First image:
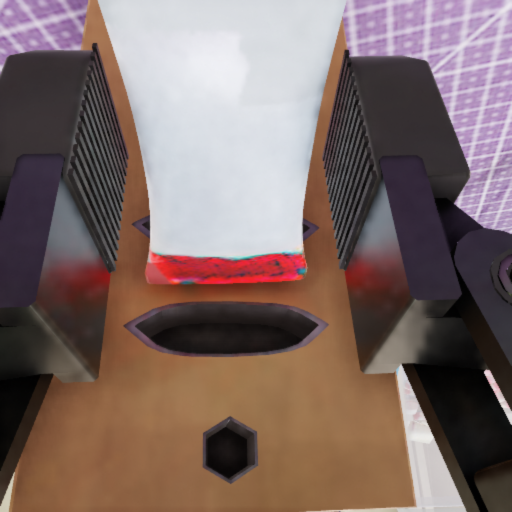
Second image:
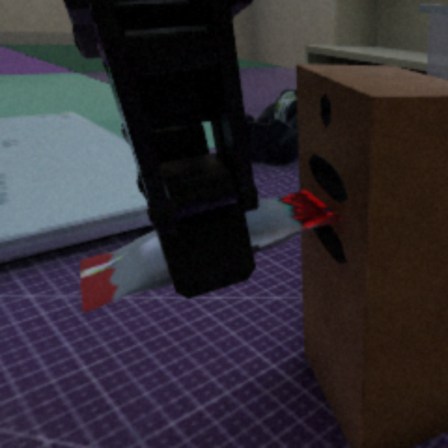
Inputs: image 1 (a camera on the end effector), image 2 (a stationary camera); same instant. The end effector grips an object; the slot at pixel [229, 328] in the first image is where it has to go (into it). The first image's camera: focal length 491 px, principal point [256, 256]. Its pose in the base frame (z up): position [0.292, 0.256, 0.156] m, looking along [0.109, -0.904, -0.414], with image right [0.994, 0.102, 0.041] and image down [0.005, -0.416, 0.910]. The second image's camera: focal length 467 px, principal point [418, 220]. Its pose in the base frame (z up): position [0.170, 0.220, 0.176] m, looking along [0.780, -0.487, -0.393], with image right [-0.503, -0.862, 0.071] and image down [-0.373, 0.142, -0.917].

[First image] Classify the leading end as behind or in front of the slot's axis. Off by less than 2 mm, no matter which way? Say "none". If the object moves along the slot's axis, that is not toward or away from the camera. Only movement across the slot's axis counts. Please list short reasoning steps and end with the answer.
The first image: leading end at [226, 281], slot at [229, 328]
The second image: leading end at [322, 203], slot at [325, 176]
Let g be the gap along the axis, d the offset away from the first image's camera, and s the offset to the right in the first image
s ≈ -2.0 mm
In the first image it looks 7.9 mm out along the axis: 0.29 g + 0.96 d + 0.04 s = 7.9
In the second image it looks 2.0 mm out along the axis: 0.95 g + 0.16 d + 0.26 s = 2.0
Solving: g = 1.3 mm, d = 7.9 mm
=> Behind
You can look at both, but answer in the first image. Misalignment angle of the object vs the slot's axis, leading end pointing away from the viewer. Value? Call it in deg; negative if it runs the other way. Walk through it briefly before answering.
Leading end at [226, 281]
30 mm back along its center line: [224, 152]
If it were straight, that would be at [243, 189]
The difference has a component of 34.6 px away from the viewer
At about 6.77 px/mm, that's 34.6 / 6.77 = 5.1 mm
Its tail end leans asin(5.1 / 30) = 10° that way, so its leading end points toward the viewer
=> -10
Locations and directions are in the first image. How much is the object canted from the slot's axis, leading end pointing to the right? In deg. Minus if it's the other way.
6
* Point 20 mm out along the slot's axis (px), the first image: [239, 286]
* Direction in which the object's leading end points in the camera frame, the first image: [-0.04, 0.58, 0.81]
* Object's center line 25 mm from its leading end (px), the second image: [238, 231]
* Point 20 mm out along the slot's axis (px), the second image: [255, 183]
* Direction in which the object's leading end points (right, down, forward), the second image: [0.83, -0.33, 0.45]
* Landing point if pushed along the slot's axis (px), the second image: [326, 202]
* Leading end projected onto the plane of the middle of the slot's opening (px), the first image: [226, 283]
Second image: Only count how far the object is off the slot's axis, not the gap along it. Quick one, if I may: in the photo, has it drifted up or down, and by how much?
Down, 7.8 mm
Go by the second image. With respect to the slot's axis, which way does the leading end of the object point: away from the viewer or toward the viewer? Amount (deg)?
0°
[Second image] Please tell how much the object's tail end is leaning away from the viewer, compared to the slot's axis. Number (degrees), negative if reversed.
0
